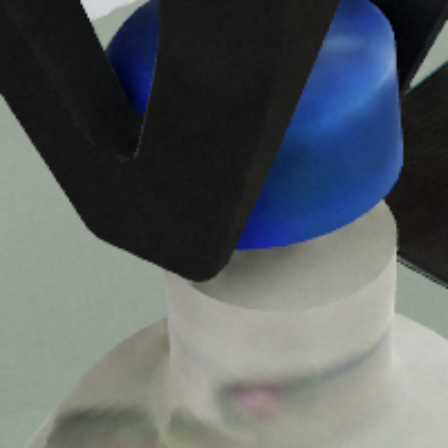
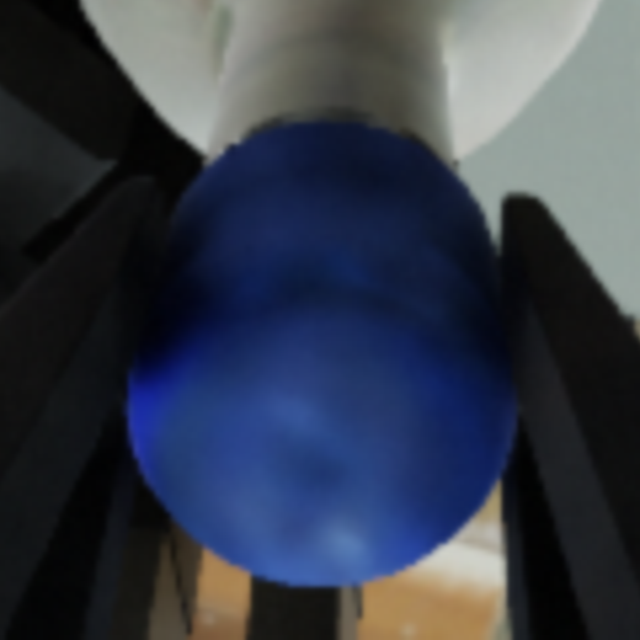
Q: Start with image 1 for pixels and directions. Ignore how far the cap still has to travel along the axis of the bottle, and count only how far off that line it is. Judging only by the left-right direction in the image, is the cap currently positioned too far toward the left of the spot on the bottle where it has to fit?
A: Yes

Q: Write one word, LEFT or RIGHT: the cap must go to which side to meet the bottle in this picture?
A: RIGHT

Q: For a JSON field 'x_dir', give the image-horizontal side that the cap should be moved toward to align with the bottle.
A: right

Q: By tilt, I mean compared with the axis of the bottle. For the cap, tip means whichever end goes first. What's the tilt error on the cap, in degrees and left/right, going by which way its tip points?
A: 5° right

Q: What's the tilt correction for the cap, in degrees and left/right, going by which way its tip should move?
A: 5° left

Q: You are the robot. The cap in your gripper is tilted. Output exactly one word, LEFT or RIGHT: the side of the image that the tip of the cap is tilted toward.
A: RIGHT

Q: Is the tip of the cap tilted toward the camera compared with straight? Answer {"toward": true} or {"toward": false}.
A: {"toward": true}

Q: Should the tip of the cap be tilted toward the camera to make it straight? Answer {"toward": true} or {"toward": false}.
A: {"toward": false}

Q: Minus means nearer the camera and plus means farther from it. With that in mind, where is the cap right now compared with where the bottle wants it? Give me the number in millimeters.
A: +1 mm

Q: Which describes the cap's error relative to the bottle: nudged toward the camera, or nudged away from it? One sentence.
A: It's nudged away from the camera.
